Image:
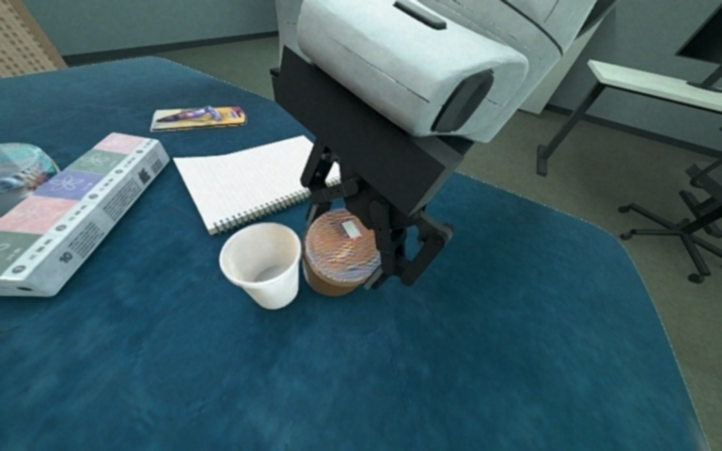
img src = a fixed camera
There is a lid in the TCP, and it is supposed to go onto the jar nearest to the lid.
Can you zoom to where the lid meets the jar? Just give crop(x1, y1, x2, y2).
crop(250, 160, 420, 330)
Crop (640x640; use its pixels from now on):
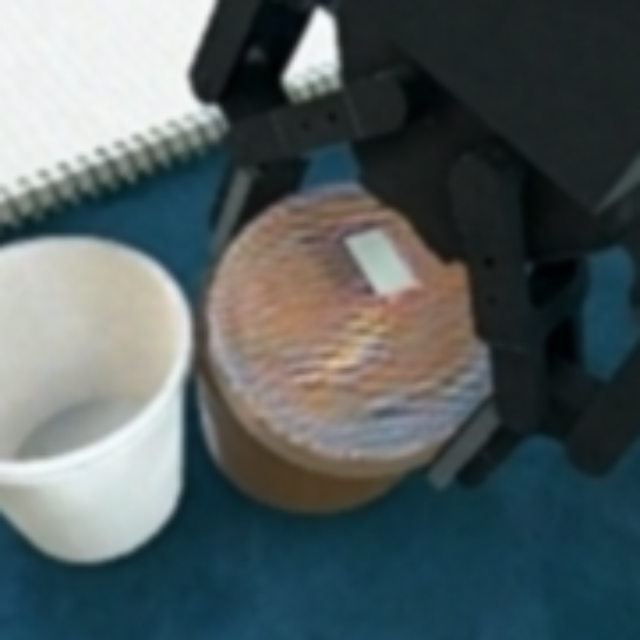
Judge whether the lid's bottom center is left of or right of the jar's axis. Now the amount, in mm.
11 mm right
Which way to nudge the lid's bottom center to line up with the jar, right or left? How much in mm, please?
11 mm left
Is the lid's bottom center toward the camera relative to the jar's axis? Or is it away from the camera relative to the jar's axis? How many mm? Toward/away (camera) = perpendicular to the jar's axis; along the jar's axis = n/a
16 mm toward
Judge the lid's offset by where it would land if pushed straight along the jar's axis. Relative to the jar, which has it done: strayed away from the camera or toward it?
toward
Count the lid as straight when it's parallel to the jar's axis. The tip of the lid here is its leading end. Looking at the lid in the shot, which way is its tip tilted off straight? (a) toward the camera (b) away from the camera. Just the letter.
b
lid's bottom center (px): (359, 331)
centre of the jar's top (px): (322, 306)
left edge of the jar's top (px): (195, 297)
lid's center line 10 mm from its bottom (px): (362, 317)
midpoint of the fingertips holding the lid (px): (334, 363)
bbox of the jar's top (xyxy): [197, 217, 443, 413]
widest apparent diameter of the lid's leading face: 293 px
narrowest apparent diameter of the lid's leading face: 267 px
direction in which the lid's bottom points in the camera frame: [-0.16, 0.49, 0.86]
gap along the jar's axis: 10 mm
